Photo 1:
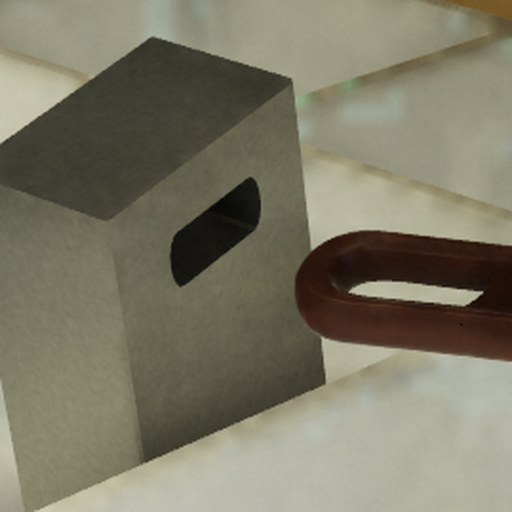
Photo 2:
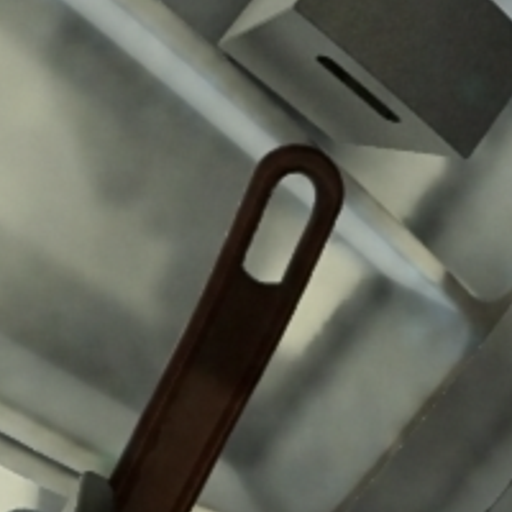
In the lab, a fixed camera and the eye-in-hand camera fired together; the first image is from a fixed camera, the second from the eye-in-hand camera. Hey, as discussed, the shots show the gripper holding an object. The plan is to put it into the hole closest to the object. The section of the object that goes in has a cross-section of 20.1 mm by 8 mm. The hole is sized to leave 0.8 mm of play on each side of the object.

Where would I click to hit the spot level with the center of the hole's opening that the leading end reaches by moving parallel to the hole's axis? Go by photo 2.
(356, 94)
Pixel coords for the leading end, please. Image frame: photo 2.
(316, 148)
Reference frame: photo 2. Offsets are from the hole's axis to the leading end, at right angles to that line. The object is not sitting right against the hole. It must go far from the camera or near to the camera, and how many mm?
Near to the camera, by 5 mm.
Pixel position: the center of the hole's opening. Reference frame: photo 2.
(358, 89)
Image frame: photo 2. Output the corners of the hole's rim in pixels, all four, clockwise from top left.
(311, 56), (325, 53), (406, 123), (388, 122)
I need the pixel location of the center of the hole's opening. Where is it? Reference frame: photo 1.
(216, 231)
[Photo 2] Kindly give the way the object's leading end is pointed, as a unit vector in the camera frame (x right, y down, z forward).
[0.42, -0.91, -0.05]
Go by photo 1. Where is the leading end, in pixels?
(300, 278)
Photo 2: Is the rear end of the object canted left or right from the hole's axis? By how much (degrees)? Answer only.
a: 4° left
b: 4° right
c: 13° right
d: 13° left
c
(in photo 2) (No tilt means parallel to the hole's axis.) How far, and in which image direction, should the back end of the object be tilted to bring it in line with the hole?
13° to the left
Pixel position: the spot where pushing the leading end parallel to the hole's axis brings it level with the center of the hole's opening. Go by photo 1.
(225, 252)
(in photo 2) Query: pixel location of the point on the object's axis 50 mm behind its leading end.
(214, 367)
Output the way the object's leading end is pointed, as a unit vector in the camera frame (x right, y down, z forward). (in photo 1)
[-0.85, -0.11, 0.51]
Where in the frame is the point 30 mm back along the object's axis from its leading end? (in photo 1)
(489, 303)
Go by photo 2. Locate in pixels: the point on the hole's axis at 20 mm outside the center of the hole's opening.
(299, 167)
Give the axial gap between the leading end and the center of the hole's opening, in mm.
14 mm
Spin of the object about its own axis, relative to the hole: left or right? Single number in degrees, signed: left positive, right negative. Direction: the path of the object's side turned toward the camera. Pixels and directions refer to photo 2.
5
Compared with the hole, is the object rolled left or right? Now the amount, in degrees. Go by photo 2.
Left, 5°
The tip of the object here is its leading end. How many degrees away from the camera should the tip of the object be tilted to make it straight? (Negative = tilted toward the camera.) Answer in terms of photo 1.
7°
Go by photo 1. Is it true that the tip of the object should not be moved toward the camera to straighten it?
Yes
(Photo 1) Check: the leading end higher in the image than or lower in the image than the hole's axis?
Lower
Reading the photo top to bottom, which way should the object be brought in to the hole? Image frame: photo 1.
Toward the top
